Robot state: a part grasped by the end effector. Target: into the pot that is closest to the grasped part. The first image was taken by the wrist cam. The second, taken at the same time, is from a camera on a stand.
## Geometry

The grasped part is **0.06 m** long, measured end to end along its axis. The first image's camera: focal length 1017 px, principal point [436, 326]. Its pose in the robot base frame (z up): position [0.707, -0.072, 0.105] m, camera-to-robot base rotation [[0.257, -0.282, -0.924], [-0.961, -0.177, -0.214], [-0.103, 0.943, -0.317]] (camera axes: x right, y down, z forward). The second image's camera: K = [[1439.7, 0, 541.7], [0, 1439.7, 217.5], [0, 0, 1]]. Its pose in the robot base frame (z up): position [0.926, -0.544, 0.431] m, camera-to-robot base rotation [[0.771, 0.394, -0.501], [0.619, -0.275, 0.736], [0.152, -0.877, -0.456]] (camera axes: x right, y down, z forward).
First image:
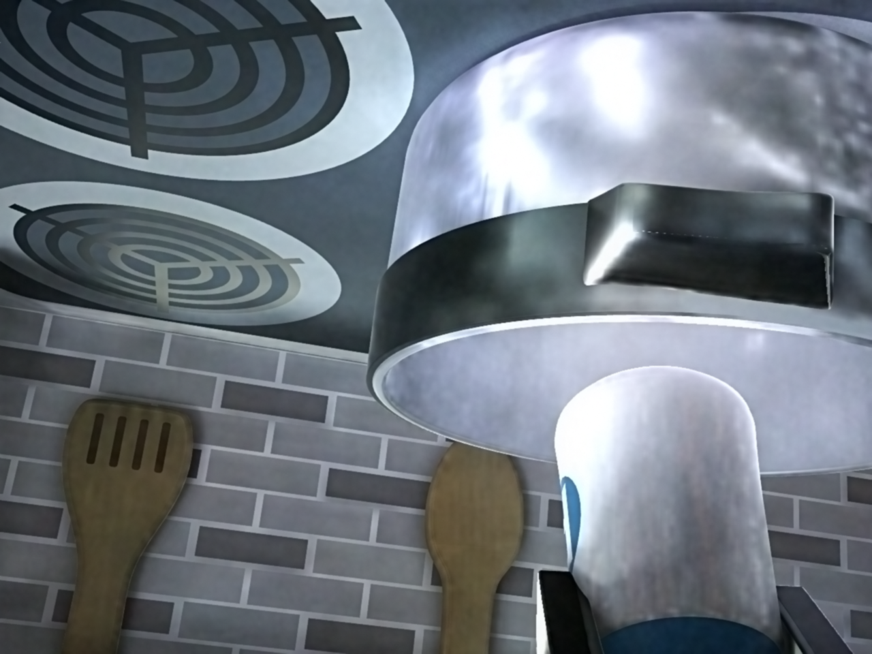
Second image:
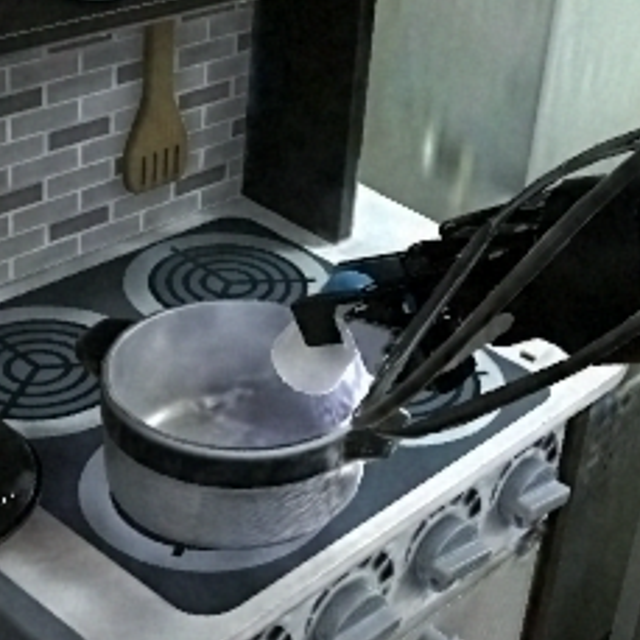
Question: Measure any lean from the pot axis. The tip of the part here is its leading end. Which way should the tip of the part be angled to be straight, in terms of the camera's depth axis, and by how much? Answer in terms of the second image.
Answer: Toward the camera, 16°

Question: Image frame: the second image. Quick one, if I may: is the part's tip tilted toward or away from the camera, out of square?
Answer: Away

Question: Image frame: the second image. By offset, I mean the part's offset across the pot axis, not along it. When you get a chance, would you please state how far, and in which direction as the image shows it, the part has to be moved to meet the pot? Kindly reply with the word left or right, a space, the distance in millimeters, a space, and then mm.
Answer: left 27.6 mm

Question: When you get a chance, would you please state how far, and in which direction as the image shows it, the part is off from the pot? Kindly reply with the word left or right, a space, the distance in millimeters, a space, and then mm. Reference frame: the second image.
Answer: right 27.6 mm

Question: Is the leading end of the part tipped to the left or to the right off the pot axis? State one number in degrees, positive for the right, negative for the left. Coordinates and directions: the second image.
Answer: -21

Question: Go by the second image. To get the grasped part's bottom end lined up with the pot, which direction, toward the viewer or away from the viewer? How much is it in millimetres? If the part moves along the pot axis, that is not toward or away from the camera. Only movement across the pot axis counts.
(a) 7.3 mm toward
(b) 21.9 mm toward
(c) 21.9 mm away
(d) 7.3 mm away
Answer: d

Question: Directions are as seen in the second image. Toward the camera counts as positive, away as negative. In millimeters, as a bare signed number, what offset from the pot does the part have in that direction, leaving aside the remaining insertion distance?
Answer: 7.3
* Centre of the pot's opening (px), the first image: [663, 417]
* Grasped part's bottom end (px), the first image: [651, 423]
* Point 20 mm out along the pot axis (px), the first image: [660, 515]
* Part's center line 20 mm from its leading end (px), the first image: [663, 517]
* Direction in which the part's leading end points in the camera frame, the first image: [0.05, -0.71, 0.71]
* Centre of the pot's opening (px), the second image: [242, 368]
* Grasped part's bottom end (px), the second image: [304, 365]
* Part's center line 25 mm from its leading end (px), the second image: [328, 333]
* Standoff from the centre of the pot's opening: 8.4 mm
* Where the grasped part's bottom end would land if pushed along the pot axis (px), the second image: [303, 381]
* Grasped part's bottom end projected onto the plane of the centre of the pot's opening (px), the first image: [653, 377]
